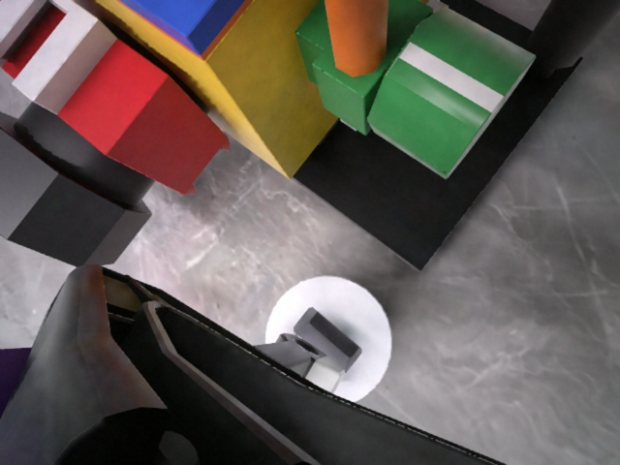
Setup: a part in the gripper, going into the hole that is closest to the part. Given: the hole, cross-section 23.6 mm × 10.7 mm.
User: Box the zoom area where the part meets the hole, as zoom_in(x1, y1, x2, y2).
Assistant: zoom_in(240, 230, 440, 430)
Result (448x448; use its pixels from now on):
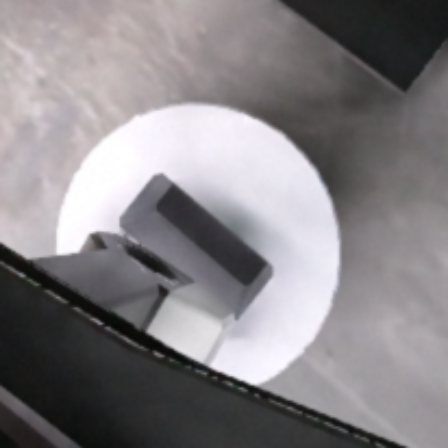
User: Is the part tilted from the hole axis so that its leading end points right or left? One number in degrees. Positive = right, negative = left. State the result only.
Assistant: 5
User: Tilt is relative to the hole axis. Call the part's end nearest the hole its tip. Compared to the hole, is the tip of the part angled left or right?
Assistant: Right.
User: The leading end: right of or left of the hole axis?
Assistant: Left
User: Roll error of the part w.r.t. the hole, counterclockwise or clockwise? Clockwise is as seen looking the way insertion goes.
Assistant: Counterclockwise
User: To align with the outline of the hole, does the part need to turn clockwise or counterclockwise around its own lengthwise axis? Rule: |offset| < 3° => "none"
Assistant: Clockwise
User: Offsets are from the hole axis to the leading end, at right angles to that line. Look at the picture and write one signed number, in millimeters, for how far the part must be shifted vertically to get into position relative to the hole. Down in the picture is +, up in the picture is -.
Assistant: -7.0 mm
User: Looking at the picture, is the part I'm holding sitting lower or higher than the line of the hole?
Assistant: lower
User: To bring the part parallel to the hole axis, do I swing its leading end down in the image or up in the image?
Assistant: Up
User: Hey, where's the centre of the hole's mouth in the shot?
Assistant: [194, 246]
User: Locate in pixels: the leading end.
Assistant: [159, 296]
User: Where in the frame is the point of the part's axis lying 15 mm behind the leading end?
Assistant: [132, 306]
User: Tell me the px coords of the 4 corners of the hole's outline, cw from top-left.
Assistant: [158, 169], [277, 270], [233, 325], [115, 222]
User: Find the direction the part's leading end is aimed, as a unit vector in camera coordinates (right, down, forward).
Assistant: [0.24, 0.22, 0.95]
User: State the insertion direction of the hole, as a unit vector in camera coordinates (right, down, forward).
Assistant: [0.16, 0.16, 0.97]
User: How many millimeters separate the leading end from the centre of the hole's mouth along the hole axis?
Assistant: Unclear when looking along the axis: roughly 0 to 9 mm. A look from the side would settle it.
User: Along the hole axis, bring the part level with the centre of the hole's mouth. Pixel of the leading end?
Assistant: [163, 292]
